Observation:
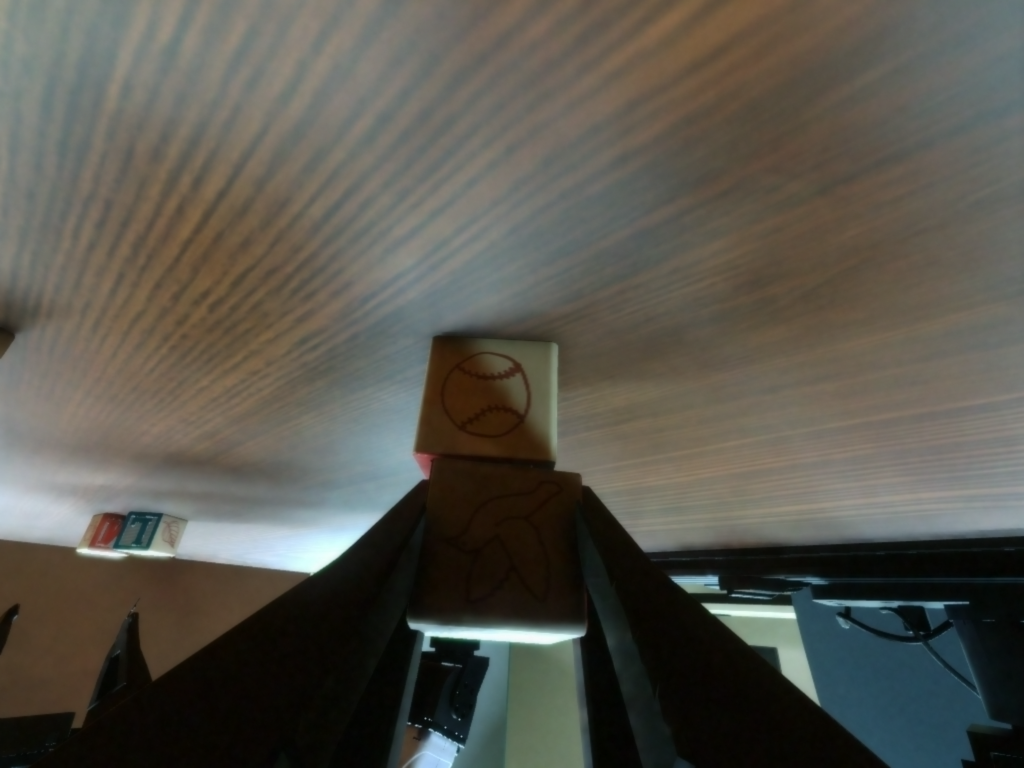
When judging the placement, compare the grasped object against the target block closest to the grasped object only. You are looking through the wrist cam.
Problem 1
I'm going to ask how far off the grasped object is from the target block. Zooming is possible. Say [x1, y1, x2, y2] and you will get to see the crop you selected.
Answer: [340, 390, 660, 710]
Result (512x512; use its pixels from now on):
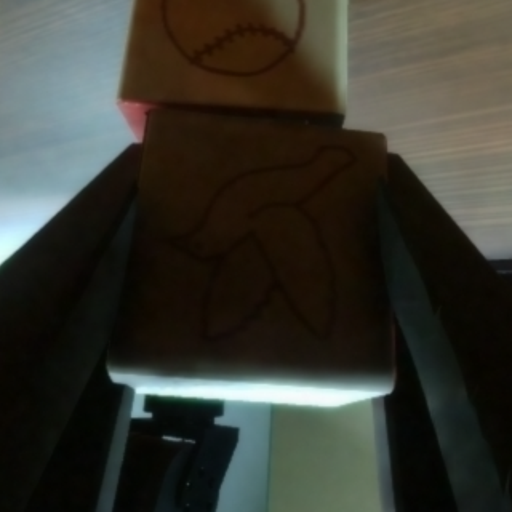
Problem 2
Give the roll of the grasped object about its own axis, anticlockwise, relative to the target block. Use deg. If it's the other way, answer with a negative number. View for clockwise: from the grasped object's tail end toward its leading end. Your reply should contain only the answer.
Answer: -8
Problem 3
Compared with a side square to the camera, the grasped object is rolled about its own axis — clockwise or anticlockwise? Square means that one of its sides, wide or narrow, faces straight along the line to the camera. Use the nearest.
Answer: clockwise
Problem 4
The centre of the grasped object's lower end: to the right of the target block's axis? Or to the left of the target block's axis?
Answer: right
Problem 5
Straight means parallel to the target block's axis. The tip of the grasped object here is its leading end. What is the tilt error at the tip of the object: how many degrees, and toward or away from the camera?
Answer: 6° away from the camera
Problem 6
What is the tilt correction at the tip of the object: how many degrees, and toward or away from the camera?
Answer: 6° toward the camera
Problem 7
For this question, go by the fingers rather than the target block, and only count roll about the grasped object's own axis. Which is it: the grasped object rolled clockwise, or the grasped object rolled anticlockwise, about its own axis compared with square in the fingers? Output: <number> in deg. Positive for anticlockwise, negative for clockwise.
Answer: -7
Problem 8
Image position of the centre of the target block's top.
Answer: (234, 140)
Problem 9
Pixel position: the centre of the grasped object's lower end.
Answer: (255, 156)
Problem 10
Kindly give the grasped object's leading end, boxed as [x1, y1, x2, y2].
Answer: [148, 102, 388, 197]
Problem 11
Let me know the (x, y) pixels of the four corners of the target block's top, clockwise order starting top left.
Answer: (110, 101), (348, 115), (330, 170), (146, 160)
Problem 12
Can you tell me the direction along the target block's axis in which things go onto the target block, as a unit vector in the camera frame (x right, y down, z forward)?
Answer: [0.06, -0.88, 0.46]
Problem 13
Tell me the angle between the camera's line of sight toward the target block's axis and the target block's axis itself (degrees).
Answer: 75 degrees
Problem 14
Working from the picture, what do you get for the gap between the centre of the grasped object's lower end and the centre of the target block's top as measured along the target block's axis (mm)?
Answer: 2.1 mm
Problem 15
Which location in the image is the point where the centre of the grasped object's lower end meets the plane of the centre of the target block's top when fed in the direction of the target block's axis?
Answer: (256, 141)
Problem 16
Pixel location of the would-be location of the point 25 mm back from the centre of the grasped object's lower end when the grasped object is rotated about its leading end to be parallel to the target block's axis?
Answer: (241, 352)
